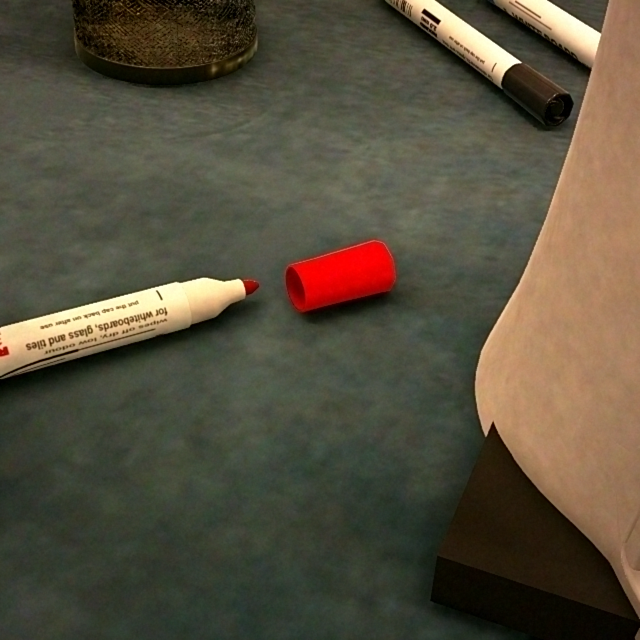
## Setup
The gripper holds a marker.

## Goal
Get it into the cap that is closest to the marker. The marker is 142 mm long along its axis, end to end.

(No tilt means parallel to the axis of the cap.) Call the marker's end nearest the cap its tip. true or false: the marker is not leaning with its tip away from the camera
false
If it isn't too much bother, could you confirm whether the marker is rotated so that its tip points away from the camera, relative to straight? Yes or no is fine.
Yes
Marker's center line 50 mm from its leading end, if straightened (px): (107, 324)
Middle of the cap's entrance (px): (295, 288)
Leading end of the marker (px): (258, 284)
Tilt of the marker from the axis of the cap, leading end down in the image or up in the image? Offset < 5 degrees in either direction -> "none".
none
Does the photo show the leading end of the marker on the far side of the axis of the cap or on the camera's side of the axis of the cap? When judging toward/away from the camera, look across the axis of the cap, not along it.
Far side
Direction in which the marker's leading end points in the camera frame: [0.88, -0.25, 0.41]
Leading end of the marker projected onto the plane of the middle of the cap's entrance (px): (282, 278)
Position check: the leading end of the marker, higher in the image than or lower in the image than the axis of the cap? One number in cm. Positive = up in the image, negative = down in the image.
+0.4
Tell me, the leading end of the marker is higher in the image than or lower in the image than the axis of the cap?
Higher
